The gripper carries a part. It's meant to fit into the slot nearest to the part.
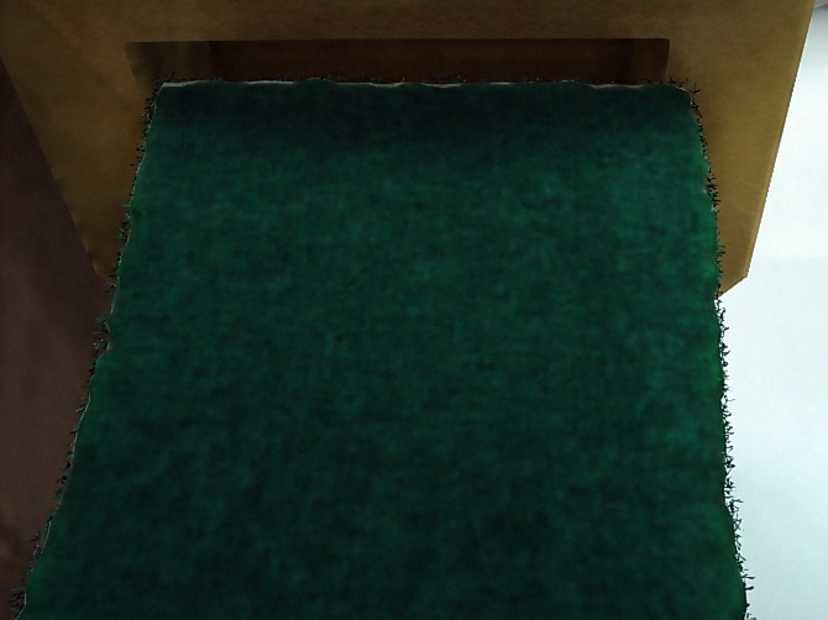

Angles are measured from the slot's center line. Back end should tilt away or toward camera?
toward
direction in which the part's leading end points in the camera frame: [0.03, -0.80, 0.60]
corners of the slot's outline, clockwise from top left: (122, 40), (669, 36), (646, 214), (179, 213)

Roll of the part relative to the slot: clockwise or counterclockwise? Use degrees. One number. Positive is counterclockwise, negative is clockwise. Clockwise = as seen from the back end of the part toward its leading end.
-1
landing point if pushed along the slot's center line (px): (430, 133)
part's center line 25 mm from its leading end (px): (418, 297)

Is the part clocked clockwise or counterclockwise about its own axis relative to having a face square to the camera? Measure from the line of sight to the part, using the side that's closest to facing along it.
counterclockwise

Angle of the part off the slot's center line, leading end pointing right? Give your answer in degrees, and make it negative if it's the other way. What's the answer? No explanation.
-1

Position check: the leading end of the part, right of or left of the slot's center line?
right
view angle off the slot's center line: 41°
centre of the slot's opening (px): (402, 133)
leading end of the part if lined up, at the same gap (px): (400, 151)
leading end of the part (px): (429, 151)
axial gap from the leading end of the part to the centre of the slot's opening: 4 mm
